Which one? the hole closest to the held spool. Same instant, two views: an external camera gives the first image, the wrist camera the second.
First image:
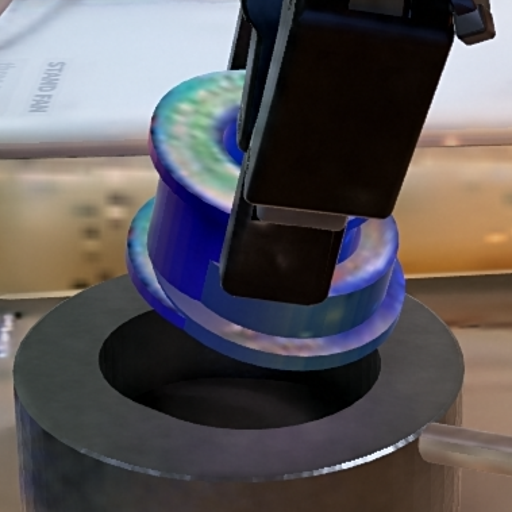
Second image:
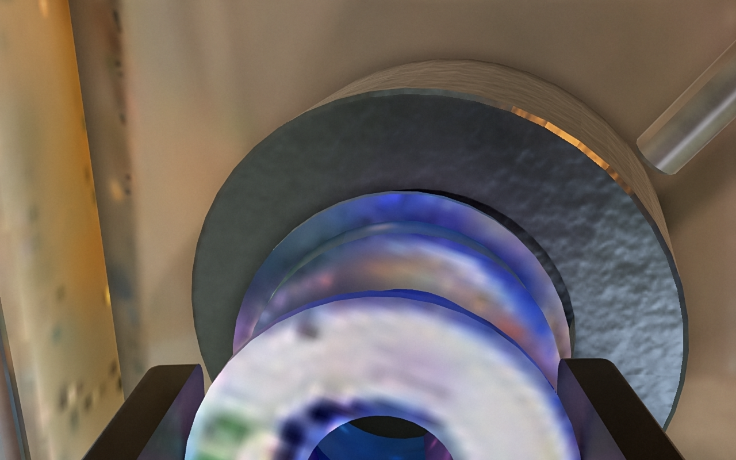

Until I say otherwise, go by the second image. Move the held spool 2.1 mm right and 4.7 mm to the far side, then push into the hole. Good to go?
Not yet. Tilt the held spool's tail end 7.1° left and 15.9° to the far side, pivoting on its leading end. Then make that move, and push it straight in.
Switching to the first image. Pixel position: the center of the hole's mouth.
(239, 360)
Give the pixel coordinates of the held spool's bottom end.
(262, 278)
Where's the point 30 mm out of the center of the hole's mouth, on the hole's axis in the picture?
(237, 234)
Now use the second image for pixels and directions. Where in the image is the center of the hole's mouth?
(419, 339)
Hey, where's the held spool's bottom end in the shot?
(394, 366)
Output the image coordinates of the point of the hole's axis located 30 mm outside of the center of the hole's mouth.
(381, 429)
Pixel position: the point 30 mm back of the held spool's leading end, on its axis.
(392, 441)
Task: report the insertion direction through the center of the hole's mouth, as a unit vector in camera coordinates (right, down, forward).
[0.26, -0.34, 0.90]
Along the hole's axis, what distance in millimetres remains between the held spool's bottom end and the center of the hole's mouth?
19.4 mm
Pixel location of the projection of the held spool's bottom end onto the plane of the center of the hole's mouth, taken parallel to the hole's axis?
(417, 315)
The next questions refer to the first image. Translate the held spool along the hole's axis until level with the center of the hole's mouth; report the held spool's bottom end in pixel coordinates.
(263, 359)
